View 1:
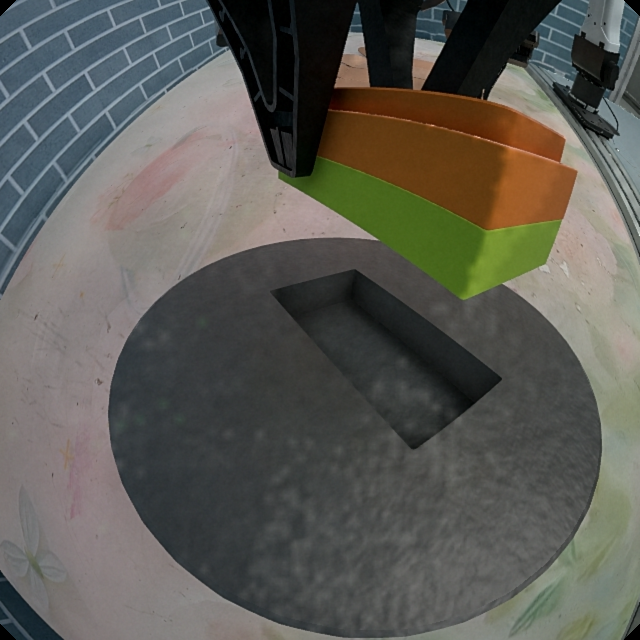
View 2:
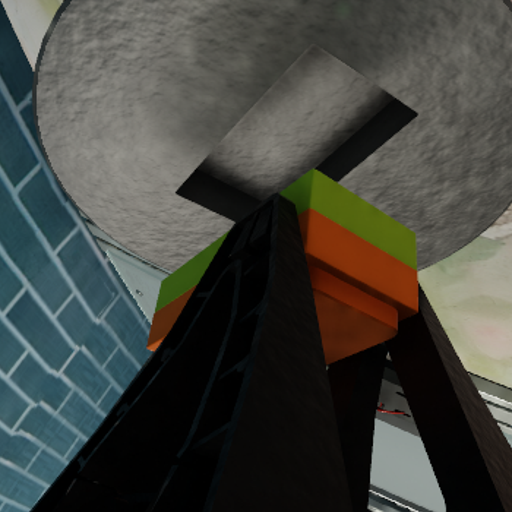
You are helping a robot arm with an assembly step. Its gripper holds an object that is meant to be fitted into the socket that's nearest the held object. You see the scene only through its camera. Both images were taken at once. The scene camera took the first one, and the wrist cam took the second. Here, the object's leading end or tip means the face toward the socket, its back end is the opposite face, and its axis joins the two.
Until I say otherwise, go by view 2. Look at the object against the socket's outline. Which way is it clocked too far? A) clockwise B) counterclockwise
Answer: A
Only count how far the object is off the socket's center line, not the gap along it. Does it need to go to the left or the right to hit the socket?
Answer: right
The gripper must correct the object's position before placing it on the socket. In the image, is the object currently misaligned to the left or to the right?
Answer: To the left
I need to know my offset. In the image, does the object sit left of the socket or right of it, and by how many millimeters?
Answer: Left of it, 1.8 mm
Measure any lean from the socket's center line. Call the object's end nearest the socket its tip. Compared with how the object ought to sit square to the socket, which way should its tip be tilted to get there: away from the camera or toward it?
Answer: Away from the camera
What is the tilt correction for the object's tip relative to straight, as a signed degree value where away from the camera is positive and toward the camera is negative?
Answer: +2°
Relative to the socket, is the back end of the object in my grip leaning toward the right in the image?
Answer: No
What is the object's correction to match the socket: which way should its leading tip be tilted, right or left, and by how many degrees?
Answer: Left, 4 degrees
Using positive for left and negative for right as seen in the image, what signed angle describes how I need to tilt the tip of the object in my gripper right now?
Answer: 4°
